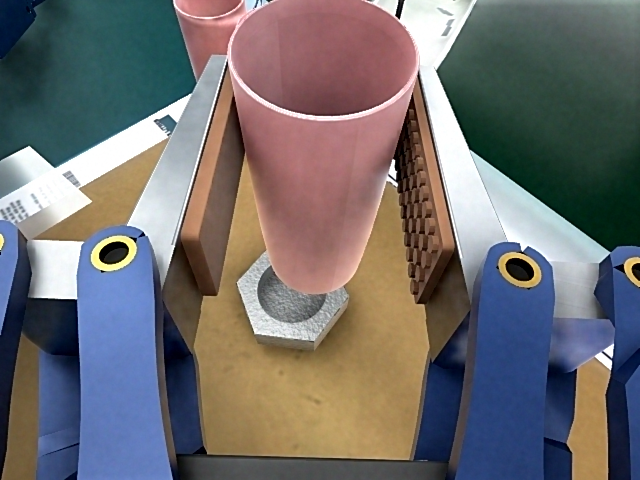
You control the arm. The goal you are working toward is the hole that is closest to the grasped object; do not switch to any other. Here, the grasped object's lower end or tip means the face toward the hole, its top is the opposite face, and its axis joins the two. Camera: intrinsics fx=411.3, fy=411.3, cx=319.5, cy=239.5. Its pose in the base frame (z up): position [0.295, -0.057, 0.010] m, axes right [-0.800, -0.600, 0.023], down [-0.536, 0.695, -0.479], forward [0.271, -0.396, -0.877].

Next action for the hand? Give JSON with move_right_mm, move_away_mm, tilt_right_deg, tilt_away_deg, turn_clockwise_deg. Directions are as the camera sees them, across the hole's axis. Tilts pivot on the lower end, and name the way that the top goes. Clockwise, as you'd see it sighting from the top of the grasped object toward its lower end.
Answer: {"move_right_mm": -11.1, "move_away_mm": 10.3, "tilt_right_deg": 0, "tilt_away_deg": 1, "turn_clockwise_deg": 0}
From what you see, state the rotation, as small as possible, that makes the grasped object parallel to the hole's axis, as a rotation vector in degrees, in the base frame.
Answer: [0, 1, 0]
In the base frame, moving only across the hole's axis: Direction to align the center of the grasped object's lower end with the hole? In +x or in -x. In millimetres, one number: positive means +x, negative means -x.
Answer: +15.1
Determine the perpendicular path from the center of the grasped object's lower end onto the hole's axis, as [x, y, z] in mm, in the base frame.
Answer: [15.1, -0.7, 0.0]
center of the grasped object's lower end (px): (314, 252)
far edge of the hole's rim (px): (291, 258)
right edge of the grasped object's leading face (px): (359, 250)
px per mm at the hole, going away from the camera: 1.7
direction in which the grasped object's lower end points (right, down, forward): [-0.03, 0.47, 0.88]
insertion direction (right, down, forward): [-0.02, 0.48, 0.88]
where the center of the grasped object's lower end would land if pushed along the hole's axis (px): (313, 306)
